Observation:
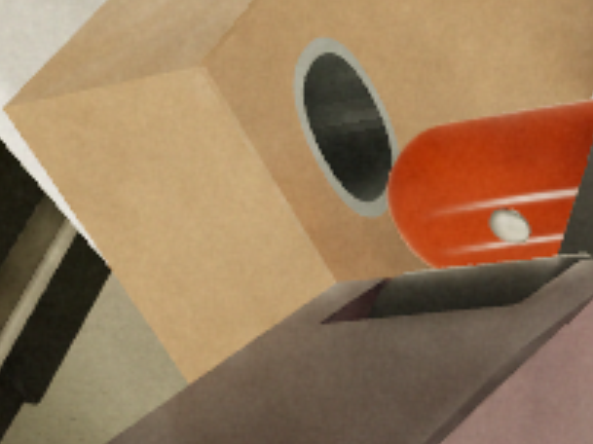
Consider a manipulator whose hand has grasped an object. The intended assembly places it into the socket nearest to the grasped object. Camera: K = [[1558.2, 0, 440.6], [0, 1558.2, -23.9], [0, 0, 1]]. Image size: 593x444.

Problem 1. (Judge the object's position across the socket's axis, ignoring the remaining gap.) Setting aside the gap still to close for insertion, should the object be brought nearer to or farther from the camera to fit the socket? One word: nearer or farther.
farther
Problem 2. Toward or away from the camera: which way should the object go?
Away from the camera
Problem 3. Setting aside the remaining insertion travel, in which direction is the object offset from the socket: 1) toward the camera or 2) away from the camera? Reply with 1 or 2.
1
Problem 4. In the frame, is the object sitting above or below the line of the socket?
Below
